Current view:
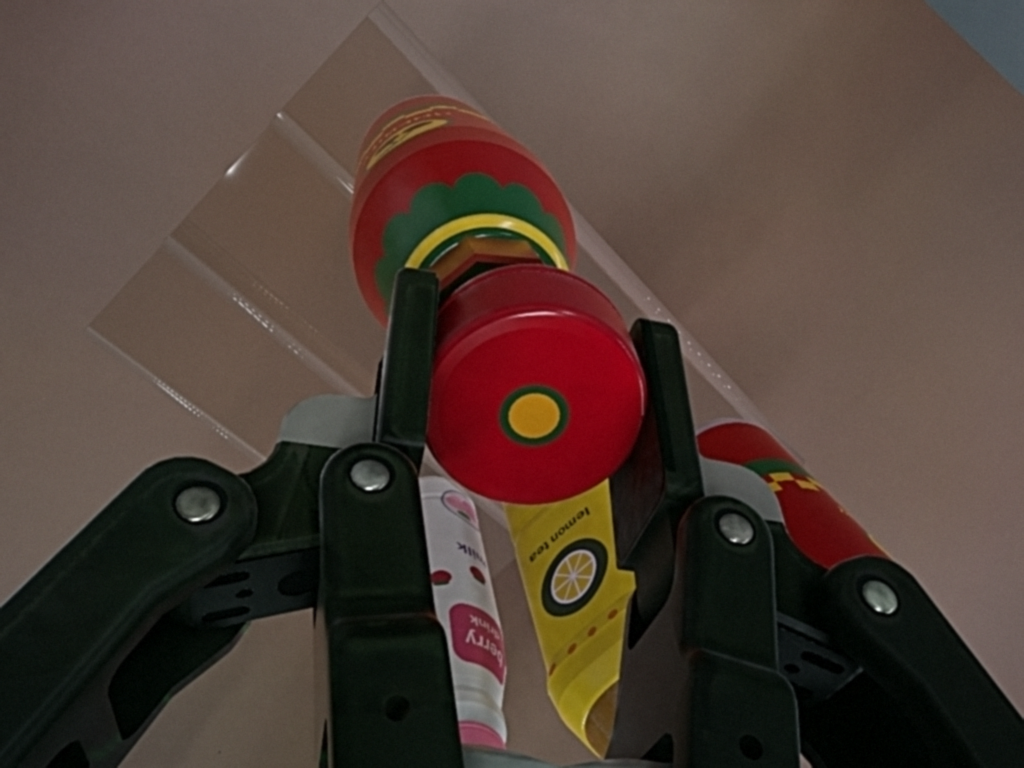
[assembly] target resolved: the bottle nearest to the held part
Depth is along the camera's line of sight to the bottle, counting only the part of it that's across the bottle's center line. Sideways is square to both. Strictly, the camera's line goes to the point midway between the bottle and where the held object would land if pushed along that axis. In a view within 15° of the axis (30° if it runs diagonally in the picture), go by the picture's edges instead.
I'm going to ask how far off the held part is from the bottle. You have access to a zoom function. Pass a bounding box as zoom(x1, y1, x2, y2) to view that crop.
zoom(380, 190, 720, 530)
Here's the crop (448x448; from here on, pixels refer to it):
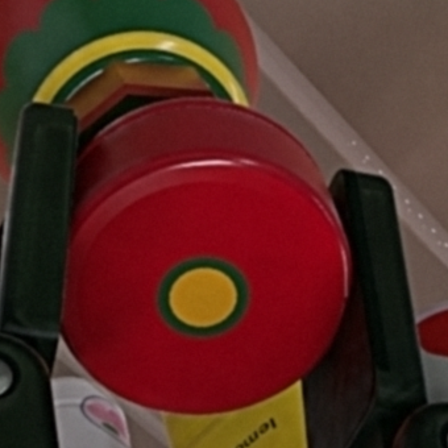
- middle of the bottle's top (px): (155, 186)
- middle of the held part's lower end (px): (192, 225)
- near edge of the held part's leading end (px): (139, 104)
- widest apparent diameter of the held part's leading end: 275 px
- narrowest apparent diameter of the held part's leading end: 246 px
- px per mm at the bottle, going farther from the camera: 6.7
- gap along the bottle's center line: 11.5 mm
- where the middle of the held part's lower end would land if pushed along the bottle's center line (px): (178, 195)
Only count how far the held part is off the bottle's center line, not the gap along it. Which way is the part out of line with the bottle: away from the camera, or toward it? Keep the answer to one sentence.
It is out of line away from the camera.
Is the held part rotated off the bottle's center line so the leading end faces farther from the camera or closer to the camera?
closer
